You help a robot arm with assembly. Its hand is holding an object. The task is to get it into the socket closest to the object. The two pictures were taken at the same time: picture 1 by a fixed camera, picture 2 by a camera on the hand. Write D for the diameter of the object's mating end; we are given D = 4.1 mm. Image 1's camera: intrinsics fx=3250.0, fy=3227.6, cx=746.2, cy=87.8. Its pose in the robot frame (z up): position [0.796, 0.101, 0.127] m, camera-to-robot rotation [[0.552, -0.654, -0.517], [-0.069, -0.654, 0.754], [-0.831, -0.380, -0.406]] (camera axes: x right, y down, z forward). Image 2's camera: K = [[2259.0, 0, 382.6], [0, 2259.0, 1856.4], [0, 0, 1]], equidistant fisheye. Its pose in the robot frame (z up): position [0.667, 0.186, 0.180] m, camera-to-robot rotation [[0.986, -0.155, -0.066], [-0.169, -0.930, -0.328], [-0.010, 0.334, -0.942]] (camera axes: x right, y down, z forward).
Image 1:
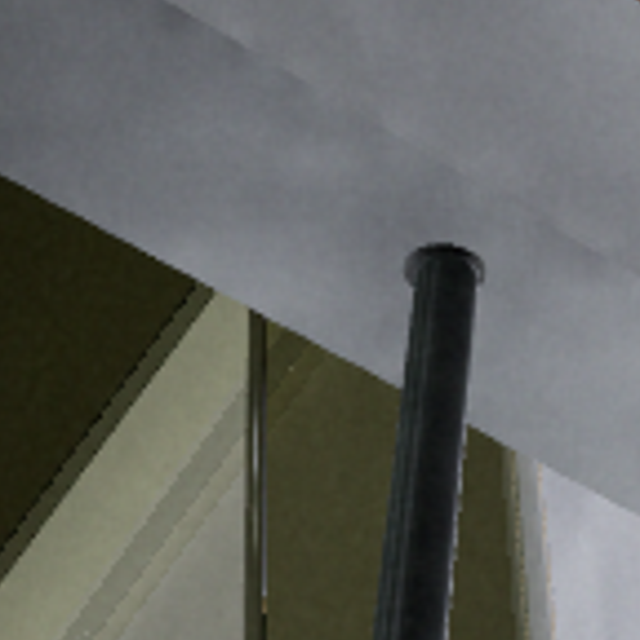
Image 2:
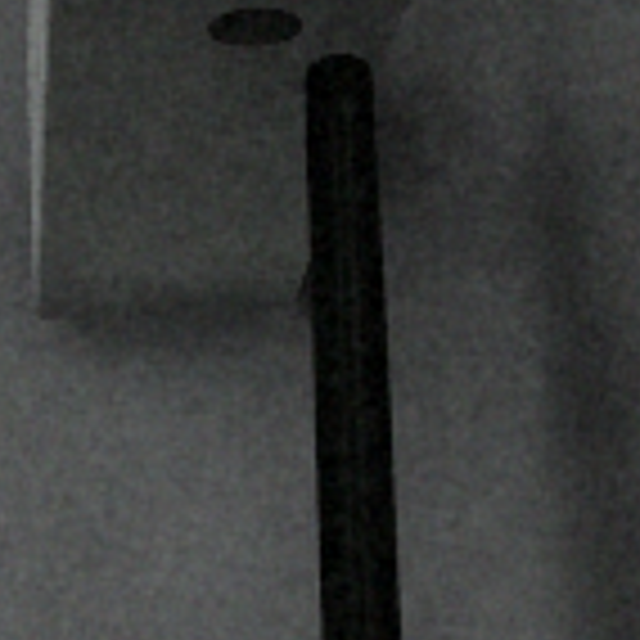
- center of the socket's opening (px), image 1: (444, 270)
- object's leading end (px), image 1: (448, 264)
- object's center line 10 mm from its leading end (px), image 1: (435, 391)
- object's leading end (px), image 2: (338, 60)
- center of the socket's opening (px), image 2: (255, 27)
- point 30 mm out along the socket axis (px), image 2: (276, 492)
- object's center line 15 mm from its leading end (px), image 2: (347, 289)
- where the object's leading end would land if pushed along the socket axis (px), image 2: (335, 7)
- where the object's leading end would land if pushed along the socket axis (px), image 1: (452, 220)
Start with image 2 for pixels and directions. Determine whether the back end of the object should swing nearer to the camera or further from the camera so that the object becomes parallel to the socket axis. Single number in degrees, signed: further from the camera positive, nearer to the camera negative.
1
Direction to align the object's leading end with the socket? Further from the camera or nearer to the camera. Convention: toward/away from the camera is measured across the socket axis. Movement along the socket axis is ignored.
further
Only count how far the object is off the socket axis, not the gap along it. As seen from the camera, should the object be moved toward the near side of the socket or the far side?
far
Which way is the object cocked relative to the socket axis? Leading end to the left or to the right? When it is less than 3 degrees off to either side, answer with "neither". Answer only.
neither
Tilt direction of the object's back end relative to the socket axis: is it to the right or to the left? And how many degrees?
1 degree left
